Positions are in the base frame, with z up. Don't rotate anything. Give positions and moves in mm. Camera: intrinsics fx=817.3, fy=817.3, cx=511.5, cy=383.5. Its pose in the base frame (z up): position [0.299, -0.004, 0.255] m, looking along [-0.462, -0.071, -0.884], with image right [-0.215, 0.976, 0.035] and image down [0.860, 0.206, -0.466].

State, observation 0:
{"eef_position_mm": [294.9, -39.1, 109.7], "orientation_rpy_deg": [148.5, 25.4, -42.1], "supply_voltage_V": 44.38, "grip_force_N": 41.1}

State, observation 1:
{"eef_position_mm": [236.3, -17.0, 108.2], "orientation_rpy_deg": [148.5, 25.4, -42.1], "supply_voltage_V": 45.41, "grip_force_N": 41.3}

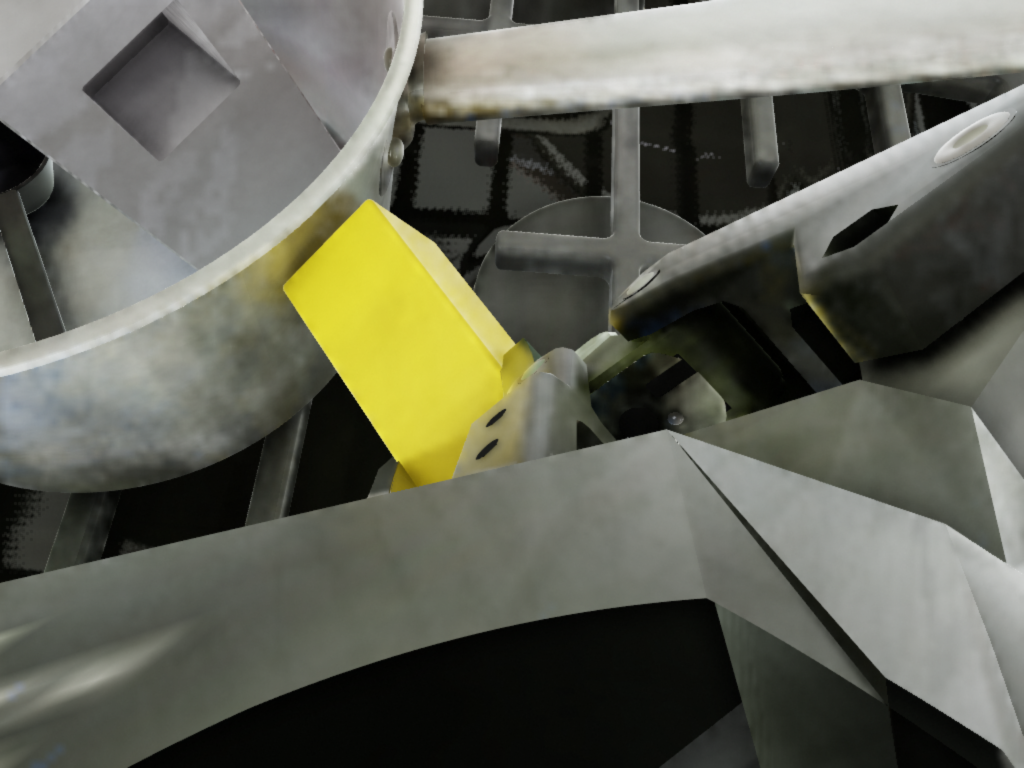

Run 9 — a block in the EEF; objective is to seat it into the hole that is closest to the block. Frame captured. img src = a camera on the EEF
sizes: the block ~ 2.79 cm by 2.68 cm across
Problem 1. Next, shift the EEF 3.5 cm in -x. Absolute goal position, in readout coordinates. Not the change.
[201.3, -17.0, 108.2]

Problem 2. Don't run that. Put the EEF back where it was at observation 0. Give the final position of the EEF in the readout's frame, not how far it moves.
[294.9, -39.1, 109.7]

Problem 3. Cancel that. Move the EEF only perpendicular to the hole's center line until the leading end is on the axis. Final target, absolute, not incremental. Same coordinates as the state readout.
[237.6, -17.8, 114.4]
